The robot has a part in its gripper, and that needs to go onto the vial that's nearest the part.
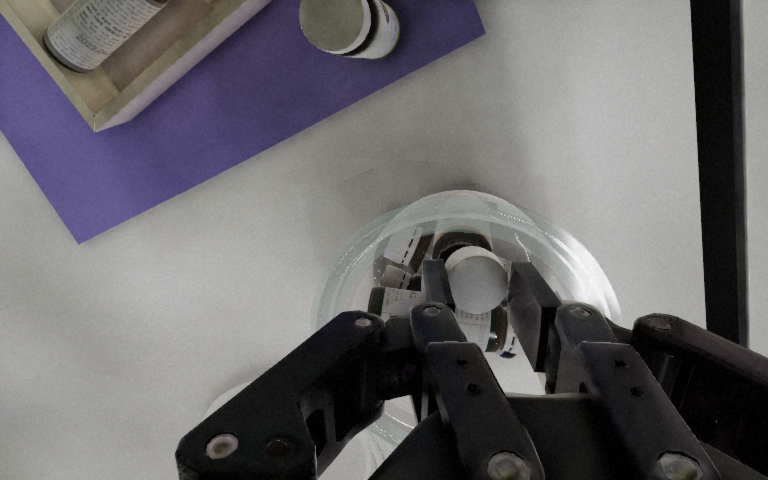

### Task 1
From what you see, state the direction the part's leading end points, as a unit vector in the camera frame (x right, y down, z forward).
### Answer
[0.02, -0.24, 0.97]
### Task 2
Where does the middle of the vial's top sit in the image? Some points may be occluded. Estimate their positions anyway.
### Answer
(461, 267)
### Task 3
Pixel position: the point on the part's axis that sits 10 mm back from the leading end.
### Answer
(475, 281)
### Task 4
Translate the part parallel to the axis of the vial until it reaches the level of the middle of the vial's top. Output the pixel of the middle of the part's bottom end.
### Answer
(471, 268)
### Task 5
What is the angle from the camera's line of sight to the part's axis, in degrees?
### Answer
20°
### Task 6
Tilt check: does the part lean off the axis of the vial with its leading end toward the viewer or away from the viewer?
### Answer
away
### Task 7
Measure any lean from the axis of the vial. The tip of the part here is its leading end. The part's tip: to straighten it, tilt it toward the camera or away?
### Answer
Toward, by 6°.
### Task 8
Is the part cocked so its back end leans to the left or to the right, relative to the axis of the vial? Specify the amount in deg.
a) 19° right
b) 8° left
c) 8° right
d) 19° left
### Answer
c
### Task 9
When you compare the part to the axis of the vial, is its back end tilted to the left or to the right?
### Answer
right
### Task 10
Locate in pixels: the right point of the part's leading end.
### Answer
(499, 272)
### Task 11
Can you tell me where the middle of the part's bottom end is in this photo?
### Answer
(471, 273)
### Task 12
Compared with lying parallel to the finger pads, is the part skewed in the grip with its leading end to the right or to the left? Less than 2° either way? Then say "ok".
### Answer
ok
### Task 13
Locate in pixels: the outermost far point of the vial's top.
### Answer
(461, 289)
